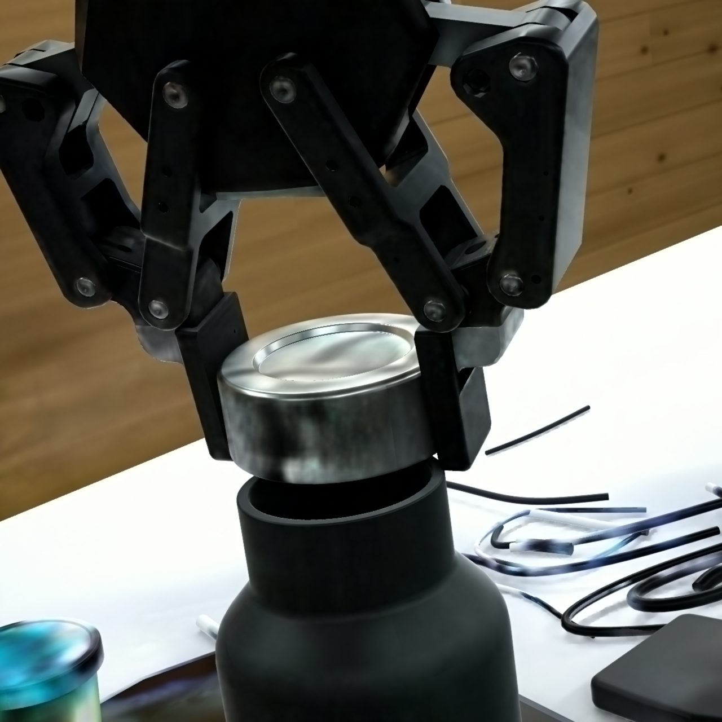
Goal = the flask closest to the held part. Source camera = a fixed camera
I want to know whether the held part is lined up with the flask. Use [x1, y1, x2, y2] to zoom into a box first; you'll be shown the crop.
[180, 230, 580, 630]
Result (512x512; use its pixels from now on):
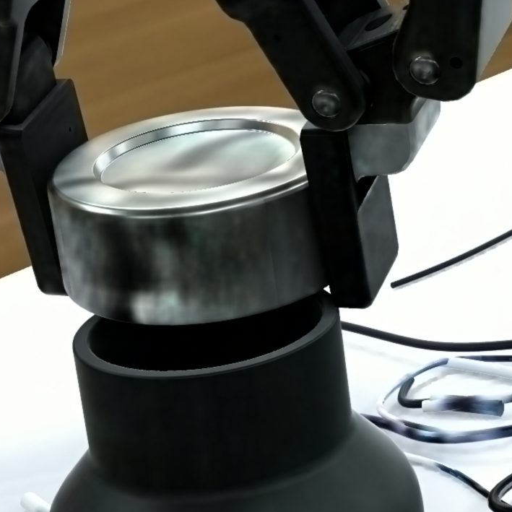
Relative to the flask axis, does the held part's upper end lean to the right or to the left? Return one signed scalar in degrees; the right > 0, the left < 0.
0
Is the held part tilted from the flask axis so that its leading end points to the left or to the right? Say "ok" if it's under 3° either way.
ok
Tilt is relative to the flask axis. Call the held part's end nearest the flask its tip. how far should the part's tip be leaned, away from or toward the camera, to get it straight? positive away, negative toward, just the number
-3°
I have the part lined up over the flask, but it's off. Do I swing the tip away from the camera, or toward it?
Toward the camera.
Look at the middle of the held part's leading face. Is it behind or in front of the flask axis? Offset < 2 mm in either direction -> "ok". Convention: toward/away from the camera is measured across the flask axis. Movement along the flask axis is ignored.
Behind
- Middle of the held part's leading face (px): [212, 262]
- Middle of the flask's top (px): [205, 322]
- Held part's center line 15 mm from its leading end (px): [201, 188]
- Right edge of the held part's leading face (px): [360, 240]
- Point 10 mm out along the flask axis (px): [197, 270]
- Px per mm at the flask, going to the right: 5.5
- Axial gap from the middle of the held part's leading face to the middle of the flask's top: 5.0 mm
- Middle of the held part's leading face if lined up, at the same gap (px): [201, 296]
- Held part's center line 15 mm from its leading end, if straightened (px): [202, 187]
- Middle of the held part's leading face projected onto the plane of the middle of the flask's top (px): [216, 287]
